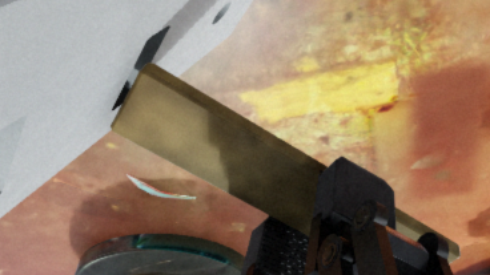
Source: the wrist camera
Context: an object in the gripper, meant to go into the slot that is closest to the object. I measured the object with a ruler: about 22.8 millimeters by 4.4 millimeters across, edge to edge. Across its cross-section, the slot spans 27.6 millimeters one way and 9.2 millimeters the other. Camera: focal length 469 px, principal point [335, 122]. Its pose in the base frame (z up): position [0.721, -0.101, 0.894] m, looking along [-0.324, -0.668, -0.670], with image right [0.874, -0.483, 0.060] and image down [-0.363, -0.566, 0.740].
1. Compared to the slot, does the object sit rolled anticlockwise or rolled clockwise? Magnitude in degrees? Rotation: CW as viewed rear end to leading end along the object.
3 degrees clockwise

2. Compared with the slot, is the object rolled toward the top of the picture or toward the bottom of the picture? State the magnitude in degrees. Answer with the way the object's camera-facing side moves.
3 degrees up

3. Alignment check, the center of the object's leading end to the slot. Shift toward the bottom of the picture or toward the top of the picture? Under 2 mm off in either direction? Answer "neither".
up

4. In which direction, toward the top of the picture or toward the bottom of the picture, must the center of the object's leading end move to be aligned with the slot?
up

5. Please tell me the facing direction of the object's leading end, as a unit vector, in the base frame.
[-0.42, 0.88, -0.23]

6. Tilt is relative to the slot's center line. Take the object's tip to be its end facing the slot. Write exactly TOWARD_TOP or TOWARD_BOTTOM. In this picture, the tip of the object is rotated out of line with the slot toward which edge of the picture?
TOWARD_BOTTOM

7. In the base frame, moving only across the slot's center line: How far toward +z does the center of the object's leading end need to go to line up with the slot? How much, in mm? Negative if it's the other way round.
-6.5

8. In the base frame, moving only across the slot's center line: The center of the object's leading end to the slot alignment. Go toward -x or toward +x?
+x

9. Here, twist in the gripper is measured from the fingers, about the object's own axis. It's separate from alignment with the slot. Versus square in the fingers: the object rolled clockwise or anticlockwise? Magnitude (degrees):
2 degrees clockwise

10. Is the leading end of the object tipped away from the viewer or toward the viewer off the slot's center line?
toward

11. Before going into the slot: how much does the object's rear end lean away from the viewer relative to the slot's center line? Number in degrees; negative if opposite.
8

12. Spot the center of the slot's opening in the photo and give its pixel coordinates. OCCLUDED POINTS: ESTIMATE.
[139, 69]

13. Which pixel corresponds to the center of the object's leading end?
[127, 96]

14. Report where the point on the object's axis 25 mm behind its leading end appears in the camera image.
[221, 149]

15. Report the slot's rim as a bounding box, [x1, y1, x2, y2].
[110, 23, 171, 112]

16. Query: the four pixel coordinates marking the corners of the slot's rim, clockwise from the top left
[147, 38], [171, 23], [133, 95], [110, 112]

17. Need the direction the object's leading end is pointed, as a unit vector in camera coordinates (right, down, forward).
[-0.81, -0.51, -0.30]

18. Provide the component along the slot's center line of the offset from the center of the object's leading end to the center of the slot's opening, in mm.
2.7

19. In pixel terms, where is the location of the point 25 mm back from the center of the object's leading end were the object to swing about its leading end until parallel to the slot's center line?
[213, 162]

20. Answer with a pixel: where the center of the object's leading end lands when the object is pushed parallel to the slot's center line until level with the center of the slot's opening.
[117, 88]
